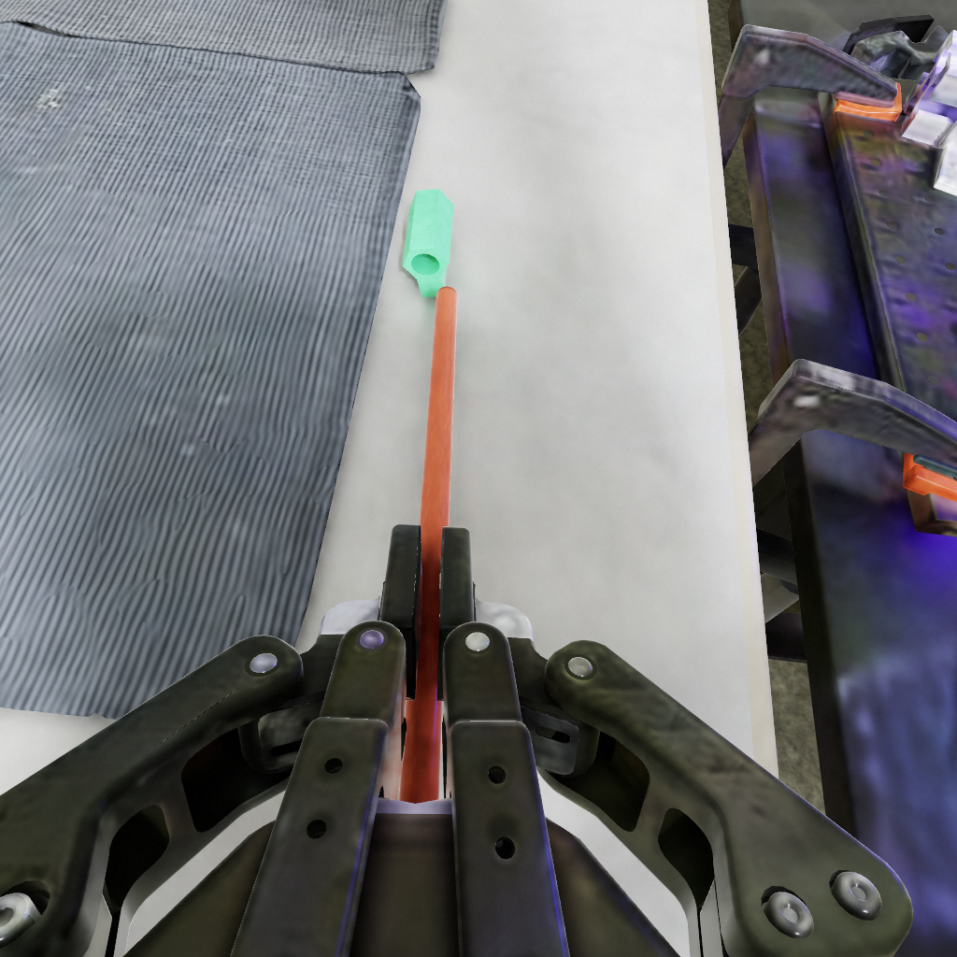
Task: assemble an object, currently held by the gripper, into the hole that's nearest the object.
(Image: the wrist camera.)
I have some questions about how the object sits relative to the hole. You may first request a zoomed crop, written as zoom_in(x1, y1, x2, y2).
zoom_in(350, 190, 530, 370)
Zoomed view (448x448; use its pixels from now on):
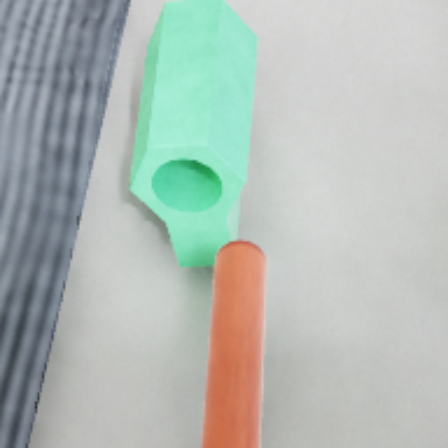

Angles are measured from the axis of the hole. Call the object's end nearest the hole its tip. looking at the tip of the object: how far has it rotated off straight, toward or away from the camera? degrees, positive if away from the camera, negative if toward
+14°

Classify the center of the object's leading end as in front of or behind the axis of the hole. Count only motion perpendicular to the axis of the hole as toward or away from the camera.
In front

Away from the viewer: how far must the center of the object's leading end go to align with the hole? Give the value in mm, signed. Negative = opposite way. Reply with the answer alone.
9

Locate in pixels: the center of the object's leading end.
(241, 261)

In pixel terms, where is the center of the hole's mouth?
(187, 186)

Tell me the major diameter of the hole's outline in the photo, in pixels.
72 px

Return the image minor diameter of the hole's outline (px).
53 px

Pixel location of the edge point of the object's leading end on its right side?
(267, 264)

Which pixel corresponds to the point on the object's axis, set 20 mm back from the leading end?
(236, 338)

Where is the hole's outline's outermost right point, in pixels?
(222, 190)

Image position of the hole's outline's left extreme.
(151, 181)

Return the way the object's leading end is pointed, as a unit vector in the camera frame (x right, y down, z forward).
[0.00, -0.76, 0.66]

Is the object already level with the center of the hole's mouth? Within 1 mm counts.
No

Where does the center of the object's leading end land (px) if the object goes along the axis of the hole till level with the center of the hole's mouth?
(250, 153)
